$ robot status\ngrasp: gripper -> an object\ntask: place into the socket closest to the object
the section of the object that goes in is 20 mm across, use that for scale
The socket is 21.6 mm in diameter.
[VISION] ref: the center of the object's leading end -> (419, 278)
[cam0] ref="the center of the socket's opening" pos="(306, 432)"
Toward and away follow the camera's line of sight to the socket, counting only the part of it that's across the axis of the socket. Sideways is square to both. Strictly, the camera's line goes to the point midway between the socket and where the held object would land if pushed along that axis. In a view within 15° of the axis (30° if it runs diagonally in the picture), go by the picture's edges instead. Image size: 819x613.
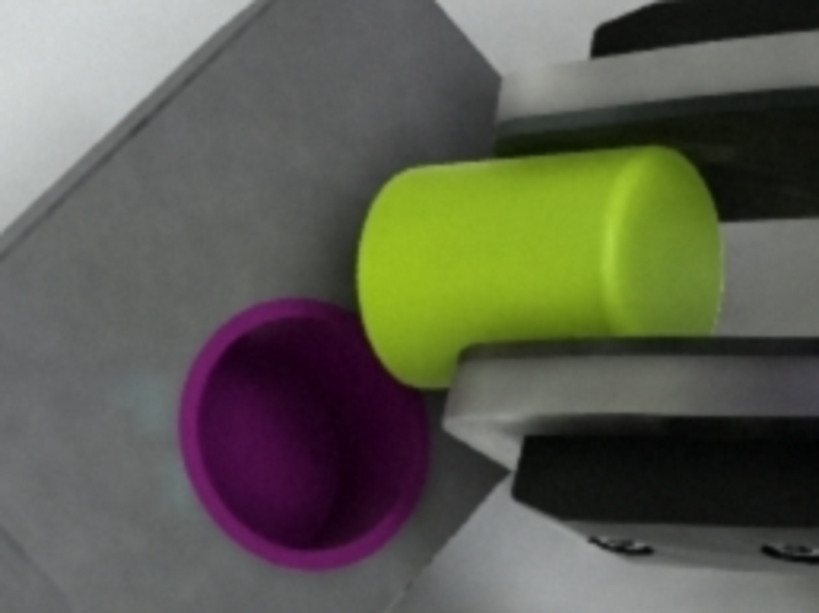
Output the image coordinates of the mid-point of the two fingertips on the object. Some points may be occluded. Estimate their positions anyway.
(507, 284)

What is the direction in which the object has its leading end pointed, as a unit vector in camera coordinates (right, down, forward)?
[-0.72, -0.01, 0.70]

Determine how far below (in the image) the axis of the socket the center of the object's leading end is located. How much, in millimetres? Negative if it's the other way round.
-9

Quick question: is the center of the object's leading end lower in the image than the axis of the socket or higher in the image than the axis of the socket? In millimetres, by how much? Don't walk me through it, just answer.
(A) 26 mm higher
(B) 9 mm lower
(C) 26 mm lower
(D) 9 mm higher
D

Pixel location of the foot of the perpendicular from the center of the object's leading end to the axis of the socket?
(348, 416)

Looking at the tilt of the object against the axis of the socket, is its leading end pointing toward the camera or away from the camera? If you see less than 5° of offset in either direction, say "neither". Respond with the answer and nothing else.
toward

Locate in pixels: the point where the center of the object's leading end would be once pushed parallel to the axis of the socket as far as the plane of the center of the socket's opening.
(376, 298)

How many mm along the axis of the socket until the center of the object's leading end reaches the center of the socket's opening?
8 mm

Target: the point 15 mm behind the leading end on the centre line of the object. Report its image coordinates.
(570, 272)

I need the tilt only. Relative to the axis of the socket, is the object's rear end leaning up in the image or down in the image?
down

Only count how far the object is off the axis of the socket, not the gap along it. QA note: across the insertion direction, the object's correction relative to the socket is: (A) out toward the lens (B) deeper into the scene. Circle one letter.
A

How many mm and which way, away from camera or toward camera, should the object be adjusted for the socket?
12 mm toward the camera.
